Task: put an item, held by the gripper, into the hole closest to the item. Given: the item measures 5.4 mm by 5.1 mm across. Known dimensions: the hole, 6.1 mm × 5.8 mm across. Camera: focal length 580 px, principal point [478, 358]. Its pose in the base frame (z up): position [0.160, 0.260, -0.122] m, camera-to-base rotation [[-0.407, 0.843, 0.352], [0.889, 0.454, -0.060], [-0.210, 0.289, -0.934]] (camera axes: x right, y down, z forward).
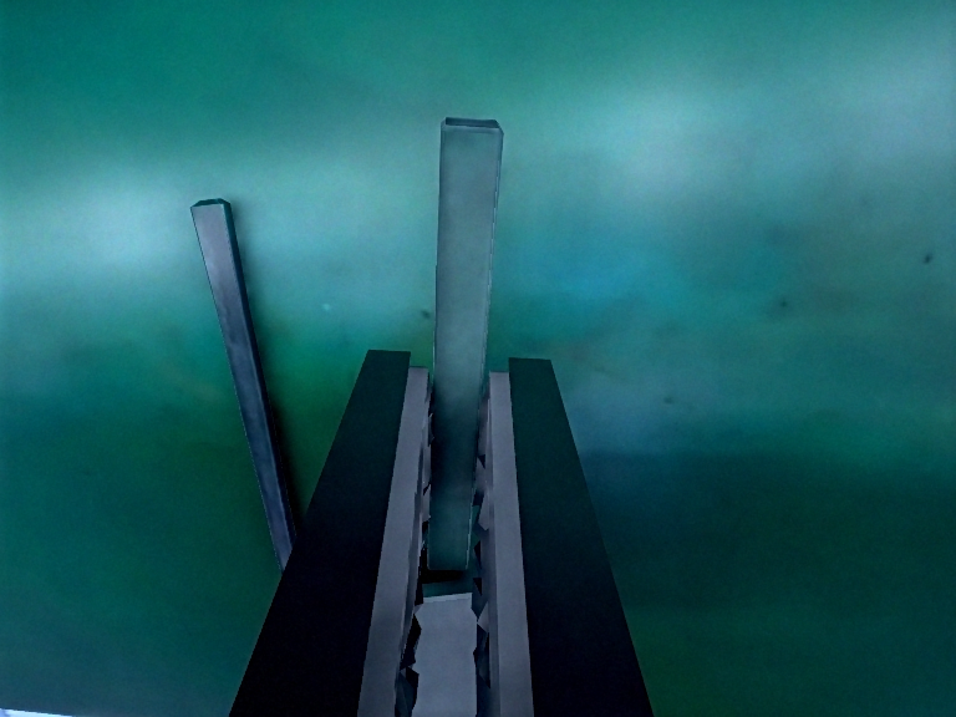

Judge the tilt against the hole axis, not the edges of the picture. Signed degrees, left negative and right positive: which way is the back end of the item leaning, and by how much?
+8°
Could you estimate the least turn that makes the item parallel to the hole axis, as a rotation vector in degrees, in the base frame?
[6, -10, 13]
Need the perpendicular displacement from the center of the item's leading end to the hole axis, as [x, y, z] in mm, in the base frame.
[0.9, -1.5, 0.5]
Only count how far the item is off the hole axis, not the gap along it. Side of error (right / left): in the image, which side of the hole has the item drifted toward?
Right
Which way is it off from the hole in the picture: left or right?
Right
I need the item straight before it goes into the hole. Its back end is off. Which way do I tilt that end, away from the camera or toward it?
Away from the camera.
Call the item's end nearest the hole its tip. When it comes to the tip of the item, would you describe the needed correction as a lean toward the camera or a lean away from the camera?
Toward
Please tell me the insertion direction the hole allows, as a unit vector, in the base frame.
[0.85, 0.52, 0.00]
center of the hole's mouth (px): [434, 564]
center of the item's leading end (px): [447, 554]
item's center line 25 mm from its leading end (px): [456, 391]
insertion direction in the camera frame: [0.12, 0.96, 0.27]
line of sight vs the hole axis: 56°
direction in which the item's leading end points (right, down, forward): [-0.06, 0.86, 0.50]
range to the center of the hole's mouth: 7.9 cm
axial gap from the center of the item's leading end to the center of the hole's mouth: 1.1 mm
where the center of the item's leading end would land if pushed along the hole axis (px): [448, 562]
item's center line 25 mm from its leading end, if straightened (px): [419, 369]
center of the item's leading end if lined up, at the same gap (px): [433, 556]
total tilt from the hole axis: 18°
